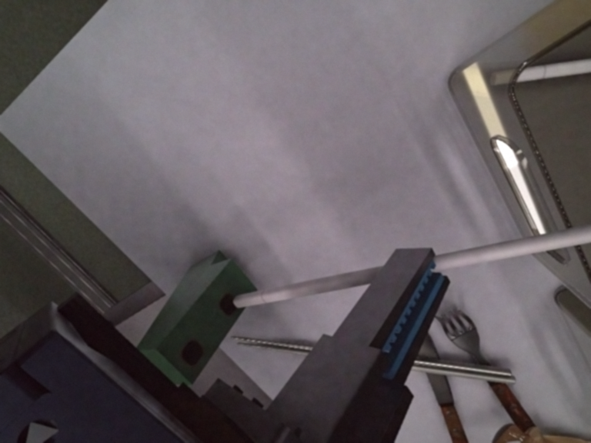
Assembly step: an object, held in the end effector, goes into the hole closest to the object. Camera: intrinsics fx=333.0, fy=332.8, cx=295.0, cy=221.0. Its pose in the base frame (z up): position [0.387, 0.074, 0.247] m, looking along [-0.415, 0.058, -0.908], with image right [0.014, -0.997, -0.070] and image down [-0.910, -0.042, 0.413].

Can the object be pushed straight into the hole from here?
No. Swing the object's rear end 2.2° toward the camera, pivoting on its leading end. Shift the object 4.2 mm toward the camera. Then push it straight in.
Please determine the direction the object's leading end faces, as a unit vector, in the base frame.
[-0.51, 0.77, -0.38]
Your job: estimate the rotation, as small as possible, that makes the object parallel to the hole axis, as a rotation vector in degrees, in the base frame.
[-2, -1, 1]
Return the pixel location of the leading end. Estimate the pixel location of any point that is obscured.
(237, 301)
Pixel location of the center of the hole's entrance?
(228, 304)
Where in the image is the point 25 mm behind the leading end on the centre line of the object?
(264, 296)
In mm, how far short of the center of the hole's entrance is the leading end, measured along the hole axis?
3.8 mm
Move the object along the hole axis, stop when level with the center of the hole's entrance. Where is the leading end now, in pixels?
(233, 302)
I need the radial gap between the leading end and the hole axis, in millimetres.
4.2 mm
